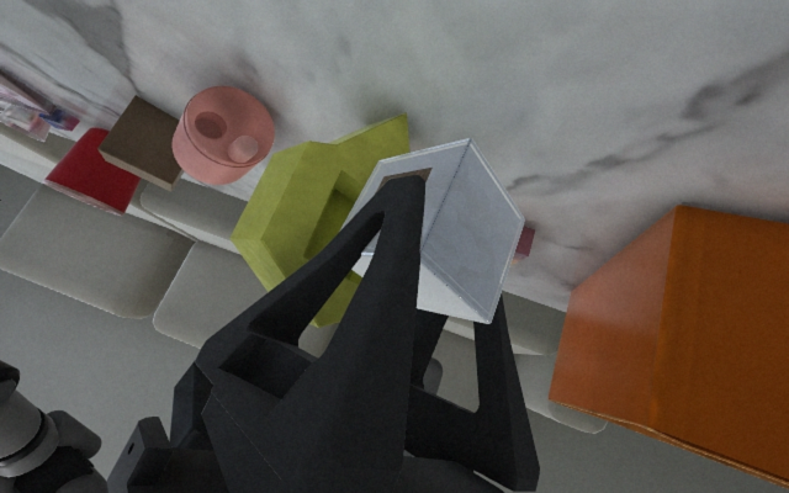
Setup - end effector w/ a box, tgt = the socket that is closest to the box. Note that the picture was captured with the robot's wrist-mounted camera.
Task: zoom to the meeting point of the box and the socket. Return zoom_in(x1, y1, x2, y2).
zoom_in(180, 80, 520, 420)
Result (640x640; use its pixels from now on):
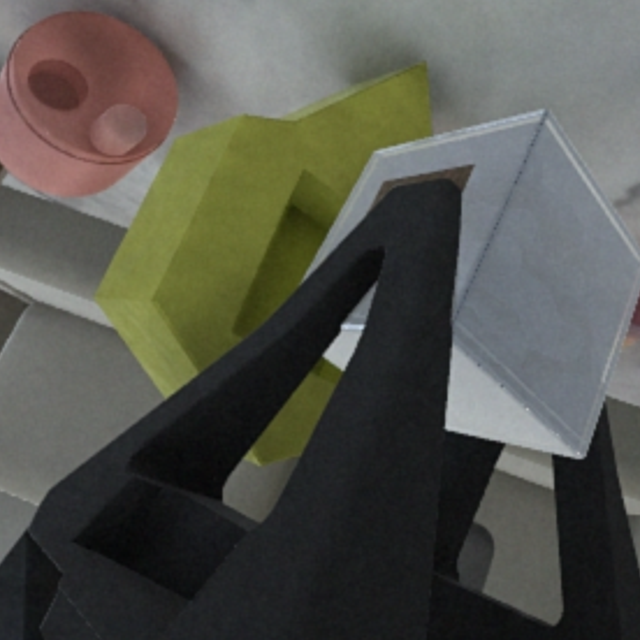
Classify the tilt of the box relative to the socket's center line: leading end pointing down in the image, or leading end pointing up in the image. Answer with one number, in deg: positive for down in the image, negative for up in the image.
1
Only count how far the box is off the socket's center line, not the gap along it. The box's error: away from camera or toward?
Toward the camera.
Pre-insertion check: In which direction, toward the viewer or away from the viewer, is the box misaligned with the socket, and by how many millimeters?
Toward the viewer, 7.2 mm
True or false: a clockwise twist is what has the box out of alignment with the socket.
True
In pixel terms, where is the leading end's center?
(394, 291)
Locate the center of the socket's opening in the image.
(335, 288)
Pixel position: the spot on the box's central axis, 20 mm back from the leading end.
(463, 292)
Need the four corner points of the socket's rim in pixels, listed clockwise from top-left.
(303, 167), (417, 255), (363, 398), (229, 331)
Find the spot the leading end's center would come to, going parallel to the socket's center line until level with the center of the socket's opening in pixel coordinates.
(312, 289)
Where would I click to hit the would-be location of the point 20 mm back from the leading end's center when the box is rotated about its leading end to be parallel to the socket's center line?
(464, 293)
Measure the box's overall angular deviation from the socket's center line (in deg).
1
